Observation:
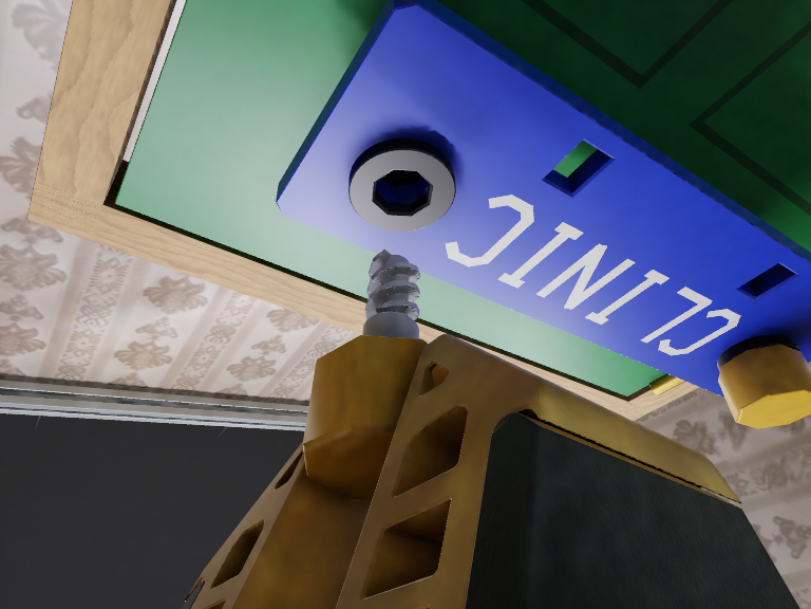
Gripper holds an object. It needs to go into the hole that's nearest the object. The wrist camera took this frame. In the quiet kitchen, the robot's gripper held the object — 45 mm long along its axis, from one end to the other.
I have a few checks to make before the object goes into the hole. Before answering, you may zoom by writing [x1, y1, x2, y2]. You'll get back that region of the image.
[200, 50, 570, 420]
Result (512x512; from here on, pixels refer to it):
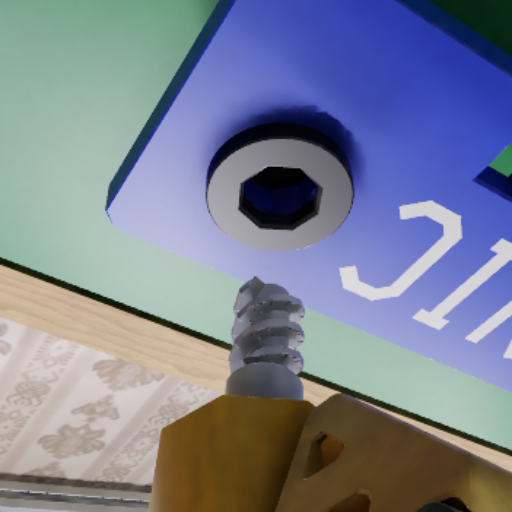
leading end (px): x=270, y=296
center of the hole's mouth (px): x=280, y=199
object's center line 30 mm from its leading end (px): x=259, y=467
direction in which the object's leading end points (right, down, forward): [0.03, -0.74, 0.67]
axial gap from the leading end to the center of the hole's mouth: 20 mm
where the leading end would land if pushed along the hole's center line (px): x=267, y=207
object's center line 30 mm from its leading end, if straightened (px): x=276, y=475

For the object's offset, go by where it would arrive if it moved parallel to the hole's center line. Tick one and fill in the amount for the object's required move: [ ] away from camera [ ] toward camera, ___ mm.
Toward camera, 2 mm

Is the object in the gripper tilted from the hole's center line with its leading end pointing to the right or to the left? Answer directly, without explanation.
right

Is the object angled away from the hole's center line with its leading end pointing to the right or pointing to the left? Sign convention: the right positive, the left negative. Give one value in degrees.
3.7

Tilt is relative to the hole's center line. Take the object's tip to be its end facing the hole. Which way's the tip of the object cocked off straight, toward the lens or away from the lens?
Away

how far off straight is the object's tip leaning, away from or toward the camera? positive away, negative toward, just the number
+3.6°
